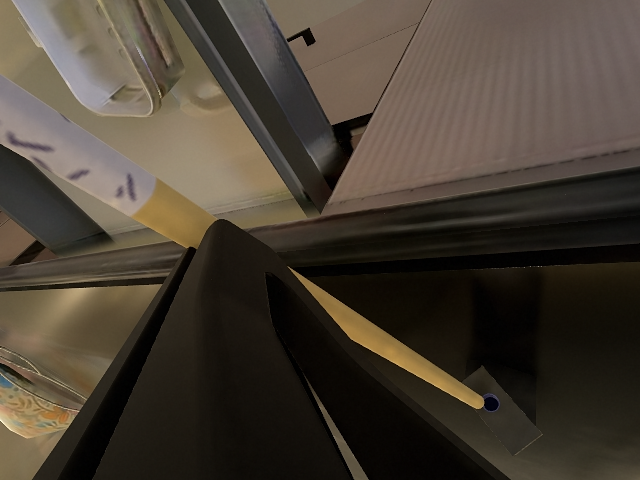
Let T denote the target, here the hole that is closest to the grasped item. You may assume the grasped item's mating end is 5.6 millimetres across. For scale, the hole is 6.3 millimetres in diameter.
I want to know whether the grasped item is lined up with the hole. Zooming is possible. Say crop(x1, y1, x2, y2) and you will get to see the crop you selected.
crop(430, 360, 530, 460)
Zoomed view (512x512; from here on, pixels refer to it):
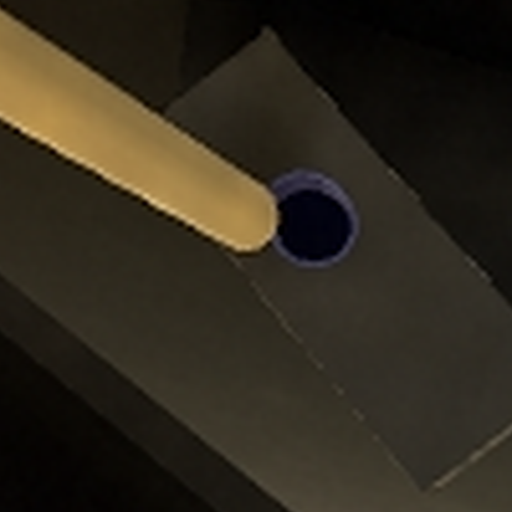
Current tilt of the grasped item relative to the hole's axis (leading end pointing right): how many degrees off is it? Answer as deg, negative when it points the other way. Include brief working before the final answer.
Leading end at (248, 217)
30 mm back along its center line: (85, 117)
If it were straight, that would be at (226, 197)
The difference has a component of 130.8 px left
At about 15.43 px/mm, that's 130.8 / 15.43 = 8.5 mm
Its back end leans asin(8.5 / 30) = 16° that way, so its leading end points right
Answer: +16
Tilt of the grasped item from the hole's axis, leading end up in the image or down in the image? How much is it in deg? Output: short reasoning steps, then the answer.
Leading end at (248, 217)
30 mm back along its center line: (85, 117)
If it were straight, that would be at (226, 197)
The difference has a component of 86.0 px up in the image
At about 15.89 px/mm, that's 86.0 / 15.89 = 5.4 mm
Its back end leans asin(5.4 / 30) = 10° that way, so its leading end points down in the image
Answer: 10° down
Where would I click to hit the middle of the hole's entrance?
(308, 218)
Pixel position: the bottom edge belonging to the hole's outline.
(315, 262)
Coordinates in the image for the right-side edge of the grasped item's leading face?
(282, 214)
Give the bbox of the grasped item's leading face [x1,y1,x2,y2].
[214, 181, 282, 252]
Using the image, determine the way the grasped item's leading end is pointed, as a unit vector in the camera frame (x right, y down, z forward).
[0.62, 0.48, 0.61]
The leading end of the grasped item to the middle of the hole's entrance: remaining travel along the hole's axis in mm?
Unclear when looking along the axis: about 0 to 18 mm. A side view would help.
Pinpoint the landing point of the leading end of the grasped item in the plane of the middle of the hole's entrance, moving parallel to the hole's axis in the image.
(250, 219)
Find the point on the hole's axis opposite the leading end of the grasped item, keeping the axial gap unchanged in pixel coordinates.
(307, 216)
